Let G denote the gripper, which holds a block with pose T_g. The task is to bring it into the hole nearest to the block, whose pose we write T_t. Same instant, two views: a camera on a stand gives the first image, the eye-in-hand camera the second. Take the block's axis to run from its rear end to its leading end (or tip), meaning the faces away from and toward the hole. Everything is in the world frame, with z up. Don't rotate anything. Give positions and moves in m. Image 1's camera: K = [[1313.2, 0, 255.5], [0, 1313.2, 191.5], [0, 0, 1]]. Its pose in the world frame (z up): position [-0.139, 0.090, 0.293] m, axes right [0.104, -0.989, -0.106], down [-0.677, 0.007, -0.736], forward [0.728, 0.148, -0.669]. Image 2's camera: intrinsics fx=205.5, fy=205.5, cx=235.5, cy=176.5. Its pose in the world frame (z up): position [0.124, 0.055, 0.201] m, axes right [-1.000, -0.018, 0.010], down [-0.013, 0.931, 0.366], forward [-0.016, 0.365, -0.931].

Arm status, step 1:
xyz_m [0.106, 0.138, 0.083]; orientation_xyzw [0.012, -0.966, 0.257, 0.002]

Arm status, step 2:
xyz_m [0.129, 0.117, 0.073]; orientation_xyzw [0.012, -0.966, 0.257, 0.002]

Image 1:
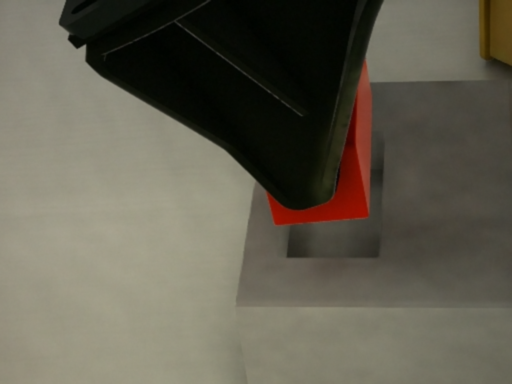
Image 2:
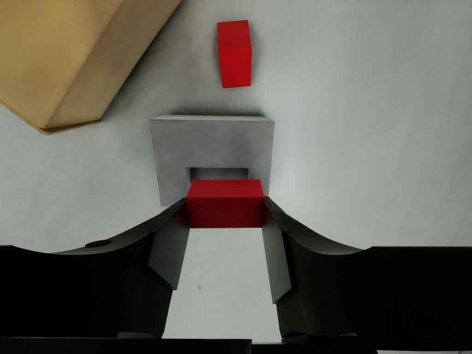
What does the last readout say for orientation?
[0.012, -0.966, 0.257, 0.002]
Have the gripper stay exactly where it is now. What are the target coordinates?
[0.129, 0.117, 0.073]
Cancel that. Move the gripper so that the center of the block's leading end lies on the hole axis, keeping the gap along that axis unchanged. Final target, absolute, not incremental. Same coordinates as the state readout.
[0.137, 0.117, 0.073]
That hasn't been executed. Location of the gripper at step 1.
[0.106, 0.138, 0.083]
